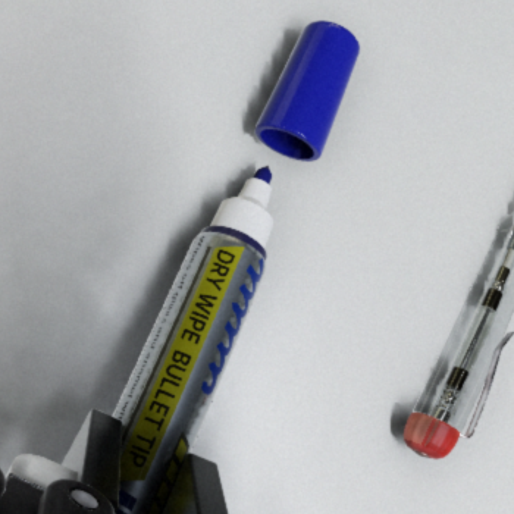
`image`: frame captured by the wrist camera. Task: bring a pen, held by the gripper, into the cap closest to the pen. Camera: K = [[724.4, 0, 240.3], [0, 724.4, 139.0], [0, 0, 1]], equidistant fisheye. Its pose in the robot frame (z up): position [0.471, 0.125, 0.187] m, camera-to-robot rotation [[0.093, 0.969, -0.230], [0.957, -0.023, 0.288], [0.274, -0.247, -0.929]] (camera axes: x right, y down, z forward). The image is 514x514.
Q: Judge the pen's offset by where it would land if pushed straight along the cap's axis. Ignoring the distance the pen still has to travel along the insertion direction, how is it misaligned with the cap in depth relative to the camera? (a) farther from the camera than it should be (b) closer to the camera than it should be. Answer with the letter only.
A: a
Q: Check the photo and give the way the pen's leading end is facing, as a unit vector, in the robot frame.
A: [-0.84, 0.51, -0.20]
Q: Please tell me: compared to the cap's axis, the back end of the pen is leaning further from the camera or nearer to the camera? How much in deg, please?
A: 11.7° nearer
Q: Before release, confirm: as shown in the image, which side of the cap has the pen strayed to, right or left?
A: Left
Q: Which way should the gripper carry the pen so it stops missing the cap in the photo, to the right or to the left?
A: It should carry it to the right.
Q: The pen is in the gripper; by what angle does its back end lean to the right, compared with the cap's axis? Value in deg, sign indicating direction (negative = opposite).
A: +0.7
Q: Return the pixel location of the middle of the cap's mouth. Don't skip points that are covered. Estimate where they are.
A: (287, 144)
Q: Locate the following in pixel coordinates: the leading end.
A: (268, 164)
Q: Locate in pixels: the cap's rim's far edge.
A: (282, 153)
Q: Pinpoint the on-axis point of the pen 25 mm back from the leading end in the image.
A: (234, 244)
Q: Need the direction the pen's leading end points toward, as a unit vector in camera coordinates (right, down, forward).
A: [0.36, -0.77, 0.53]
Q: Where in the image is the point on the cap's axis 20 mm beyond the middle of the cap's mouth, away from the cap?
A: (258, 210)
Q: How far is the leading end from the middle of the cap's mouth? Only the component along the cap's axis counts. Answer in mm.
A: 6.8 mm
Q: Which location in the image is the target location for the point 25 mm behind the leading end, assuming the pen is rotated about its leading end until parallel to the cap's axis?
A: (230, 249)
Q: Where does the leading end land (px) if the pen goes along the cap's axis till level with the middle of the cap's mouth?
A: (277, 143)
